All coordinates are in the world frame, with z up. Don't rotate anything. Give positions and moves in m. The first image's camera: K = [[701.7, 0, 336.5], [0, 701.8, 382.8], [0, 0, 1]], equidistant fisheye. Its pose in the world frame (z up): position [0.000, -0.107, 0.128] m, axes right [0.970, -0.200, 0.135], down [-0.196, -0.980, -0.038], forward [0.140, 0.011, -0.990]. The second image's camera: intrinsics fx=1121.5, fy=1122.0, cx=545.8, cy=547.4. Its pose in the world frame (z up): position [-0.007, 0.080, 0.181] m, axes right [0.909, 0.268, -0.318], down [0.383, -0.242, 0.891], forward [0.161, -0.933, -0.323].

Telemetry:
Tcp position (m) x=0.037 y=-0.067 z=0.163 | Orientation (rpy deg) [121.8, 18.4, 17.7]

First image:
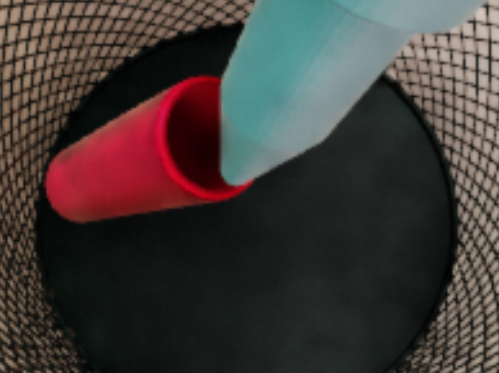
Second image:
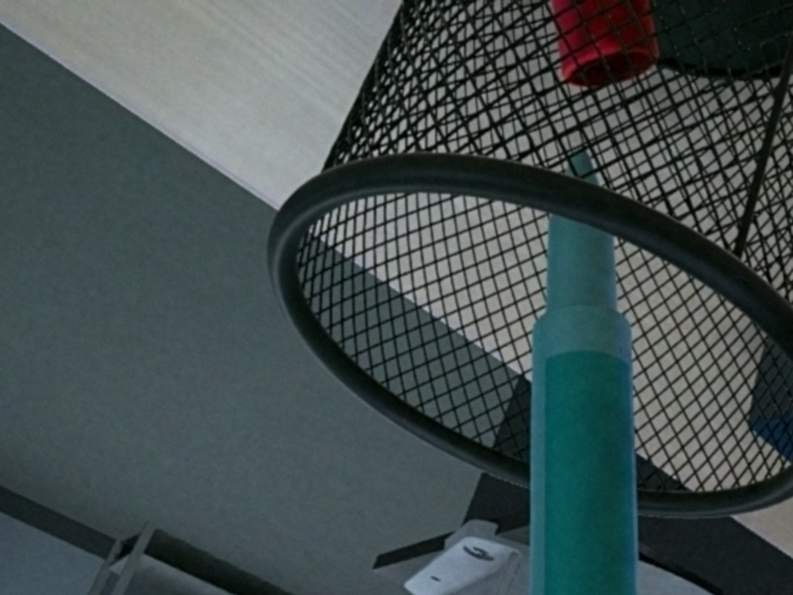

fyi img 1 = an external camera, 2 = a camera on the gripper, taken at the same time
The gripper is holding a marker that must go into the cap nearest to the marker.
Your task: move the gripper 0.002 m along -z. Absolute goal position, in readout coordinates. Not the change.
x=0.037 y=-0.067 z=0.161
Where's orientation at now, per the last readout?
[121.8, 18.4, 17.7]
